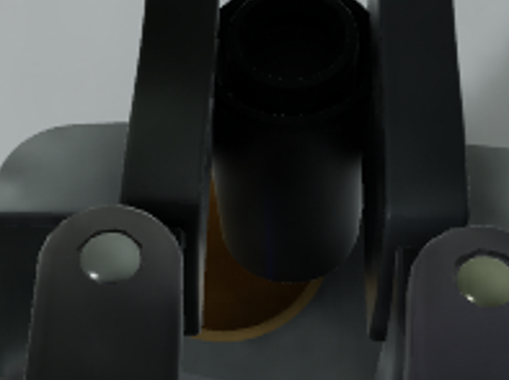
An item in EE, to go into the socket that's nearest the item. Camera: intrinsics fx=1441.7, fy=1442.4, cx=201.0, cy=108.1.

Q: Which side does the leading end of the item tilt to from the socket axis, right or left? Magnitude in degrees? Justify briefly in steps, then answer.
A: Leading end at (289, 225)
30 mm back along its center line: (293, 57)
If it were straight, that would be at (262, 72)
The difference has a component of 33.1 px right
At about 9.74 px/mm, that's 33.1 / 9.74 = 3.4 mm
Its rear end leans asin(3.4 / 30) = 7° that way, so its leading end points left
Answer: Left, 7°
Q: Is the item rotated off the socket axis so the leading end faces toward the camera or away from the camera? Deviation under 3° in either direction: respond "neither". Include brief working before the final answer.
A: Leading end at (289, 225)
30 mm back along its center line: (293, 57)
If it were straight, that would be at (262, 72)
The difference has a component of 9.1 px away from the camera
At about 7.65 px/mm, that's 9.1 / 7.65 = 1.2 mm
Its rear end leans asin(1.2 / 30) = 2° that way, so its leading end points toward the camera
Answer: neither
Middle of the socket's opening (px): (230, 247)
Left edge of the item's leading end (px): (219, 235)
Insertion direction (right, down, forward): [0.14, 0.59, 0.80]
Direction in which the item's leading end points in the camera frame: [0.04, 0.64, 0.77]
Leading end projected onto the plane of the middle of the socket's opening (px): (292, 240)
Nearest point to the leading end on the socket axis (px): (226, 232)
